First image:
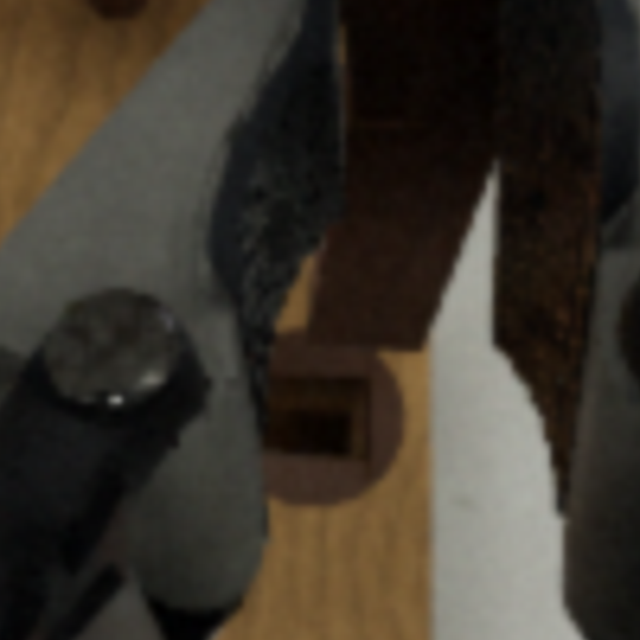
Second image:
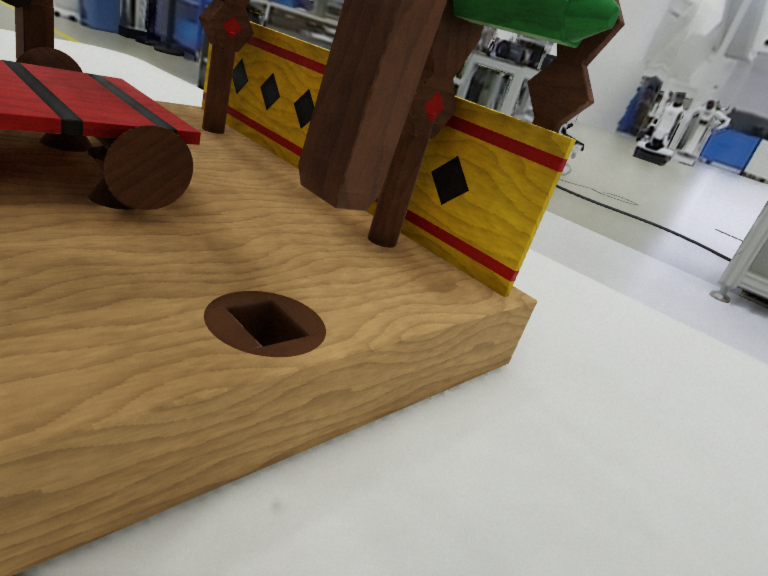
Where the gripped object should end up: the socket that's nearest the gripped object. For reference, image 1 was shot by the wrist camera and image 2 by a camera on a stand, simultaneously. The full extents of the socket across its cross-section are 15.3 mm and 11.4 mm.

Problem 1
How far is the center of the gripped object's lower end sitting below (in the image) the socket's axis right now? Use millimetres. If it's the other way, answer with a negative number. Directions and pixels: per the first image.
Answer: -6.5
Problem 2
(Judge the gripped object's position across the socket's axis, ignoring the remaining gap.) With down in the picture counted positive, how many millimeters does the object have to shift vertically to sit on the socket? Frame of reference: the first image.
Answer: 6.5 mm
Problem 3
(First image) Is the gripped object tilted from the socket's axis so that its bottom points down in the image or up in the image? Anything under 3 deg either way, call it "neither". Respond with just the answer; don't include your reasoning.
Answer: Down
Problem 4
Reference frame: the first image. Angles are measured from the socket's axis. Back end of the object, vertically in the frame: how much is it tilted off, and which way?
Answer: 5°, up
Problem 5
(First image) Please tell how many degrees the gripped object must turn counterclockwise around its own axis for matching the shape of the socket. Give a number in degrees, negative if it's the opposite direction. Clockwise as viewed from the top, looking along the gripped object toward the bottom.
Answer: 1
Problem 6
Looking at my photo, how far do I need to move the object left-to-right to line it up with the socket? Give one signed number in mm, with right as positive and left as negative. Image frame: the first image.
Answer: -4.7 mm
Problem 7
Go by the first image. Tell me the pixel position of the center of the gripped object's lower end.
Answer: [363, 319]
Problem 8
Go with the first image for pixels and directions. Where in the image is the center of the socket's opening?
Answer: [313, 416]
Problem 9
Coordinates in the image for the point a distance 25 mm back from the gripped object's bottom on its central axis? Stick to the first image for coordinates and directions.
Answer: [383, 245]
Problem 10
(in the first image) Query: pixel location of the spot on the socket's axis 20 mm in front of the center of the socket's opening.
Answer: [321, 387]
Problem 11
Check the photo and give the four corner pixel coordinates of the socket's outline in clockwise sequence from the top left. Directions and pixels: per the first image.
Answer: [261, 375], [366, 379], [365, 456], [258, 453]
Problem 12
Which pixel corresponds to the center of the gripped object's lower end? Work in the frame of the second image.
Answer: [332, 198]
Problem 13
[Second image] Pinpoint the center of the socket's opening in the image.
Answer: [267, 321]
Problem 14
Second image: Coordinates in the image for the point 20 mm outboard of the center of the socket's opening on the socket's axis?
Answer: [283, 243]
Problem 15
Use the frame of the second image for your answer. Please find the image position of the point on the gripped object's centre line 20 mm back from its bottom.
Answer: [362, 102]
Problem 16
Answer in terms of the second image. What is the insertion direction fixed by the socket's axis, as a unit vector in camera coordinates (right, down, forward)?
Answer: [-0.27, 0.87, 0.42]
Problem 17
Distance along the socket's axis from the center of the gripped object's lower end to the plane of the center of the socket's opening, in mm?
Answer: 32.3 mm
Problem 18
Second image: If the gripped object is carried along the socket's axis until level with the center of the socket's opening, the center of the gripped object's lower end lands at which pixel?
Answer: [301, 326]
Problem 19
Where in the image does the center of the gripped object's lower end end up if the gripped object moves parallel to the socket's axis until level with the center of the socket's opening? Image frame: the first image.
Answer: [344, 375]
